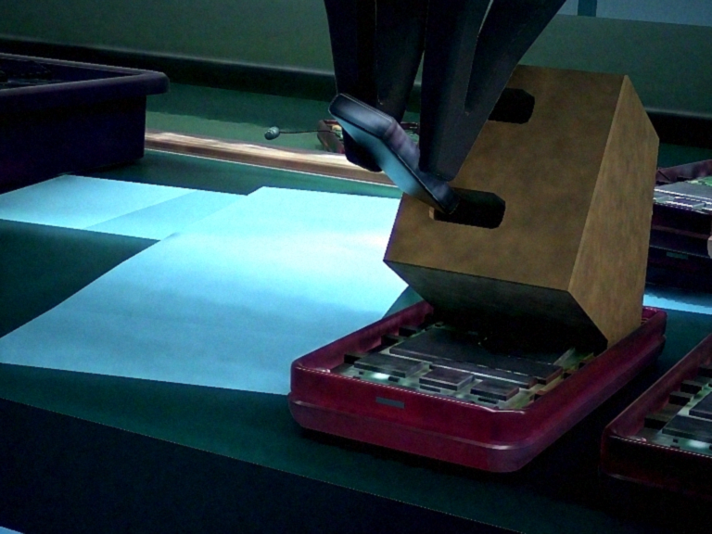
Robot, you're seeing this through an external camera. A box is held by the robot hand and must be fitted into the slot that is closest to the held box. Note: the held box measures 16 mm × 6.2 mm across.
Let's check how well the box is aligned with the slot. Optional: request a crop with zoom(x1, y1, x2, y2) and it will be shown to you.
zoom(340, 70, 590, 320)
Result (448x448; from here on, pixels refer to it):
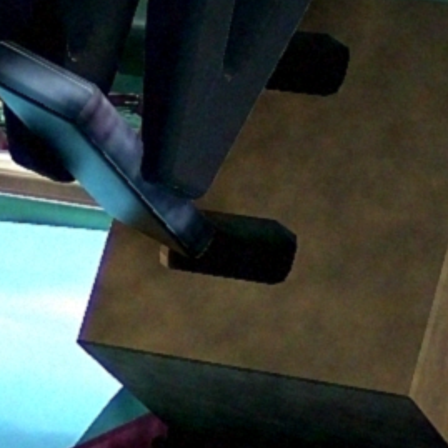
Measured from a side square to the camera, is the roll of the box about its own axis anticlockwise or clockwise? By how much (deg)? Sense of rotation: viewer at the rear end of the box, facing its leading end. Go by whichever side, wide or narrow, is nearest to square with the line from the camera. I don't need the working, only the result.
anticlockwise, 18°
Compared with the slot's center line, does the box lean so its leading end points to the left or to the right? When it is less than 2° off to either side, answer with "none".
none
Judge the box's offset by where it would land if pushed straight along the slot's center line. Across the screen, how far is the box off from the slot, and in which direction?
8 mm to the left
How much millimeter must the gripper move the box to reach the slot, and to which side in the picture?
8 mm to the right
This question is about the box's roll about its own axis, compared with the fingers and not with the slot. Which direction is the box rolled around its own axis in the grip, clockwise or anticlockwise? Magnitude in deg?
clockwise, 19°
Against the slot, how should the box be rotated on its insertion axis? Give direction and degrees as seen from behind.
Anticlockwise 18°
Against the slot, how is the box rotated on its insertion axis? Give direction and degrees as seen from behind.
Clockwise 18°
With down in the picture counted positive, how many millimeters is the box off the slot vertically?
-3 mm
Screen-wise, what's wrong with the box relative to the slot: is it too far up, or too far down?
It's too far up on the screen.
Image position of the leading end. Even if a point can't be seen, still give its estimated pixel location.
(163, 222)
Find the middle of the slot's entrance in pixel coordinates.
(228, 245)
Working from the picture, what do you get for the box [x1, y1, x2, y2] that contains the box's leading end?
[104, 180, 222, 266]
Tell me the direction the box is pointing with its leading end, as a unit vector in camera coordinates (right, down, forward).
[0.37, 0.32, 0.87]
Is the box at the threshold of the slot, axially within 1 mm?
no
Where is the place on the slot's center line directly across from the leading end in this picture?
(218, 233)
